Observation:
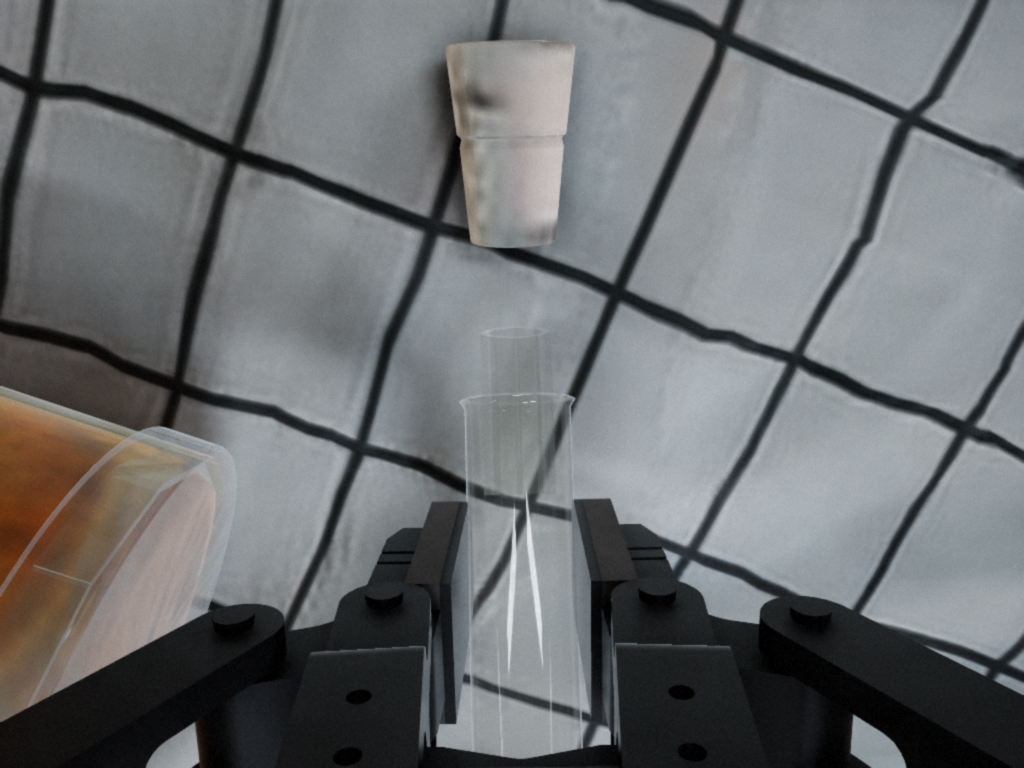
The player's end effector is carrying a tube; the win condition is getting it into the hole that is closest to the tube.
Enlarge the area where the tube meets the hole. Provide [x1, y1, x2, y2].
[250, 140, 730, 620]
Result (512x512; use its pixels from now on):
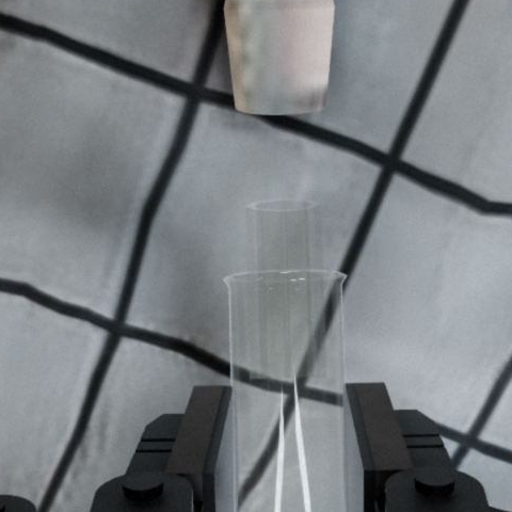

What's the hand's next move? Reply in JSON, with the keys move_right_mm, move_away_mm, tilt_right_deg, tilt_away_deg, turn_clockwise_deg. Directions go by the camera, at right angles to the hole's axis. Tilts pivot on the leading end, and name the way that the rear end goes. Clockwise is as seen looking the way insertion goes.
{"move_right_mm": -0.2, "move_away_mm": -2.2, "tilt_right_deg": -1, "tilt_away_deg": 24, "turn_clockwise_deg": 0}

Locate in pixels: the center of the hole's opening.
[280, 108]

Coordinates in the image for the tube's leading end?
[283, 205]

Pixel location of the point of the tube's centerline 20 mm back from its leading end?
[286, 321]

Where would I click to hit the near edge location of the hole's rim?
[280, 114]

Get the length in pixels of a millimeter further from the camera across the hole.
0.9

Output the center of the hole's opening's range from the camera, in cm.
15.1 cm

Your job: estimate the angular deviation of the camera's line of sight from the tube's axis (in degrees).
80°

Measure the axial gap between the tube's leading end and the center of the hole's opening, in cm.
1.68 cm

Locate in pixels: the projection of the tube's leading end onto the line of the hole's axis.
[282, 208]

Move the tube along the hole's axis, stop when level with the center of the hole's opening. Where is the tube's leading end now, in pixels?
[281, 106]

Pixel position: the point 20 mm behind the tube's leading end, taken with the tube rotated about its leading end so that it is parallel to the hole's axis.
[284, 314]
